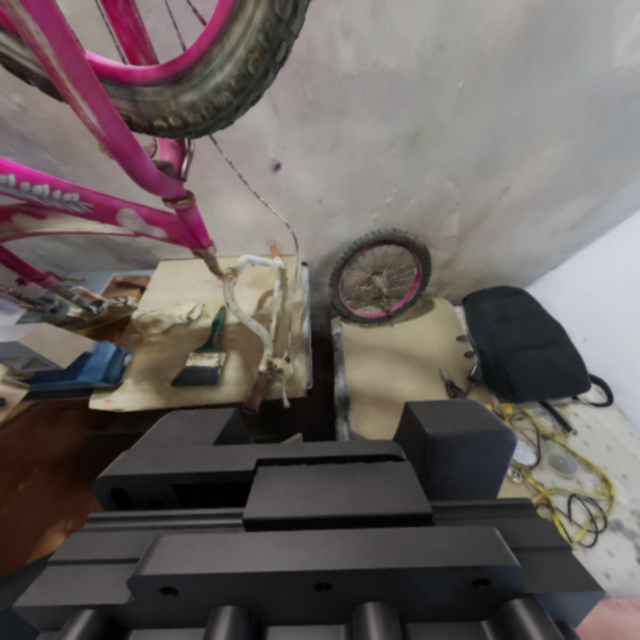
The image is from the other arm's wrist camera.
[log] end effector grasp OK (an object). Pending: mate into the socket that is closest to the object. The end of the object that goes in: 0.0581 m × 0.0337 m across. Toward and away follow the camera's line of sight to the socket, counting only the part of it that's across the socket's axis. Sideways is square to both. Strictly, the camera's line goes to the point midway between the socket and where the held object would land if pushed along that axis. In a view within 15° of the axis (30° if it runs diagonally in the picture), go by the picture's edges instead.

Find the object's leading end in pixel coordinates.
(9, 379)
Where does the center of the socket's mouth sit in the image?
(25, 362)
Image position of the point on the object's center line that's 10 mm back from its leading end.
(3, 385)
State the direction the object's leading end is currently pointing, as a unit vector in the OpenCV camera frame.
[-0.11, -0.75, 0.66]
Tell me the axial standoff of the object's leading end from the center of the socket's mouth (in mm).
36
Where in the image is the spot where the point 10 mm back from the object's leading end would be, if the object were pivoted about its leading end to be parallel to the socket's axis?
(2, 385)
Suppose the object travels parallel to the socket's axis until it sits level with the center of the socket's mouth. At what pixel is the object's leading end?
(32, 361)
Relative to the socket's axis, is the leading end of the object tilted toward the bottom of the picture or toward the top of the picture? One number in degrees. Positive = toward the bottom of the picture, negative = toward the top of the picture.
-7
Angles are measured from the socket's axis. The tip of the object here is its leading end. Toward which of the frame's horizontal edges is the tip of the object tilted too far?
Toward the top edge
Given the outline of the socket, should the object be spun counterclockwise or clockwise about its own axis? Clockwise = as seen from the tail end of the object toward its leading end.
Clockwise
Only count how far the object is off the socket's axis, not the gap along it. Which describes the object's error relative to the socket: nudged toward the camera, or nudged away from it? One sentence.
It's nudged toward the camera.
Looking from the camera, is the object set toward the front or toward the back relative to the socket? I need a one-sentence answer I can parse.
It is set toward the front.
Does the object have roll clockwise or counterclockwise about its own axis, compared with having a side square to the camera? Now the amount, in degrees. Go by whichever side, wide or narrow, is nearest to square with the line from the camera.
23° clockwise
